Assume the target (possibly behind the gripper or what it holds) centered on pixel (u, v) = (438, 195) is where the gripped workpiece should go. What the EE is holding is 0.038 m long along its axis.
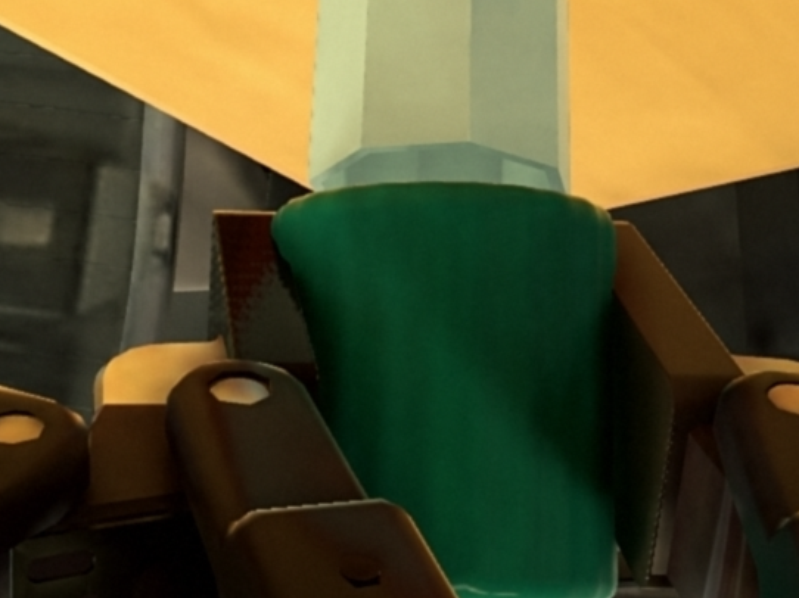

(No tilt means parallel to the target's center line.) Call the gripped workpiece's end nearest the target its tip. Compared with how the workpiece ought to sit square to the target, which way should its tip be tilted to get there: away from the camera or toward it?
Away from the camera
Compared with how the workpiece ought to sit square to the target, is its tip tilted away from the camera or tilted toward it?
Toward it
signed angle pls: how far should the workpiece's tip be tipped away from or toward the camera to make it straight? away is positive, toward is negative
+11°
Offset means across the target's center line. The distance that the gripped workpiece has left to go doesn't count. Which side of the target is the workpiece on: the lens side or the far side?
the lens side
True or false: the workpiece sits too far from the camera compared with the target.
False
